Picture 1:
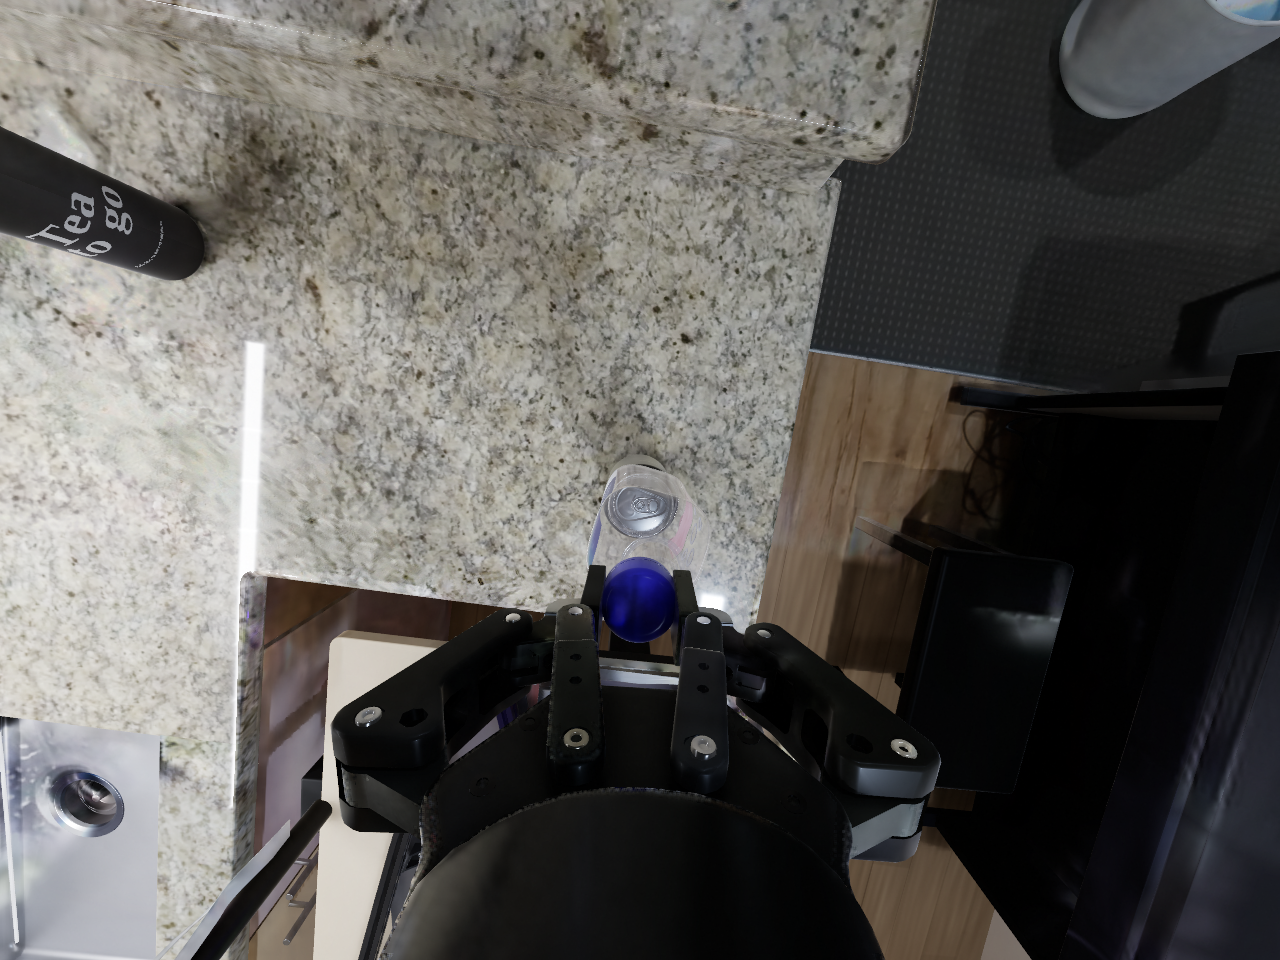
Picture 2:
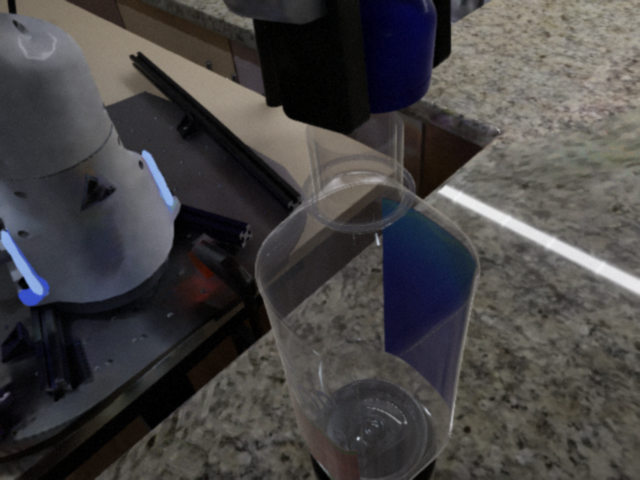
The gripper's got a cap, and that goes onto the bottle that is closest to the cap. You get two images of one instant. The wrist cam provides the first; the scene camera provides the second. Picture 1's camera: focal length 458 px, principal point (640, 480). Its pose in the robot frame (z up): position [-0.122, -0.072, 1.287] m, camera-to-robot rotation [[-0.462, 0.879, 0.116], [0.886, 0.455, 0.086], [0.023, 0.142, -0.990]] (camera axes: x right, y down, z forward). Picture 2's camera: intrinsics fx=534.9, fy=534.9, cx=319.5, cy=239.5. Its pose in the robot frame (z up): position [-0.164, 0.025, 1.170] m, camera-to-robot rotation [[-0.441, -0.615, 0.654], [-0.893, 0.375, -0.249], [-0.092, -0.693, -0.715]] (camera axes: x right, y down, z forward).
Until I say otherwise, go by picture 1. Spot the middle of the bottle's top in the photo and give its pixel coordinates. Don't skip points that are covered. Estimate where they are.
(654, 583)
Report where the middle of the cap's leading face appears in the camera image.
(639, 591)
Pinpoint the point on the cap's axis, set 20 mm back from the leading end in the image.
(639, 608)
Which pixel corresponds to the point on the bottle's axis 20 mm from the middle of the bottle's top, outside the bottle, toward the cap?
(657, 601)
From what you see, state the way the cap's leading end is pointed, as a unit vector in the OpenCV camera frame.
[0.00, -0.08, 1.00]
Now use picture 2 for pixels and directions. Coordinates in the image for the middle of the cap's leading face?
(368, 79)
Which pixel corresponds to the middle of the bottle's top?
(354, 127)
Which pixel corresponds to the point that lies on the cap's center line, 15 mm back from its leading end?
(370, 20)
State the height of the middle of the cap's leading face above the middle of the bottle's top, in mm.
10.0 mm
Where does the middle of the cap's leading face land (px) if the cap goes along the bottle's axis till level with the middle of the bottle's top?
(369, 114)
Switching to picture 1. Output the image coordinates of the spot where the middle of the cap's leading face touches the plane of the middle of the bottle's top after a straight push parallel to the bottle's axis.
(638, 583)
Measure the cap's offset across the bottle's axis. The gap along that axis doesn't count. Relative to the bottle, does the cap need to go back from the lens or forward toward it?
Back from the lens, 0.7 mm.
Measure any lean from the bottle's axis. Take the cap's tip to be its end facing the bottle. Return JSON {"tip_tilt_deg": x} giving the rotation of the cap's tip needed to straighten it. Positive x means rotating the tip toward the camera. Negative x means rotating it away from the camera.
{"tip_tilt_deg": 3.9}
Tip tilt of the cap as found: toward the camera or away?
As found, the tip is tilted 3.9° away from the camera.
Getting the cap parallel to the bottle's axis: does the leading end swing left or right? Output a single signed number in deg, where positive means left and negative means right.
+0.9
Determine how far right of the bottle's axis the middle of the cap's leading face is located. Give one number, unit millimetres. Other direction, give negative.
-7.0
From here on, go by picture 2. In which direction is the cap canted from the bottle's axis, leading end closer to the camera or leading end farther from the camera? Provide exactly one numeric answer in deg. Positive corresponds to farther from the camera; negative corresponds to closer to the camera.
+1.1
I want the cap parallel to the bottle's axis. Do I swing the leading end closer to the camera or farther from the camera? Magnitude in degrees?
closer, 1.1°
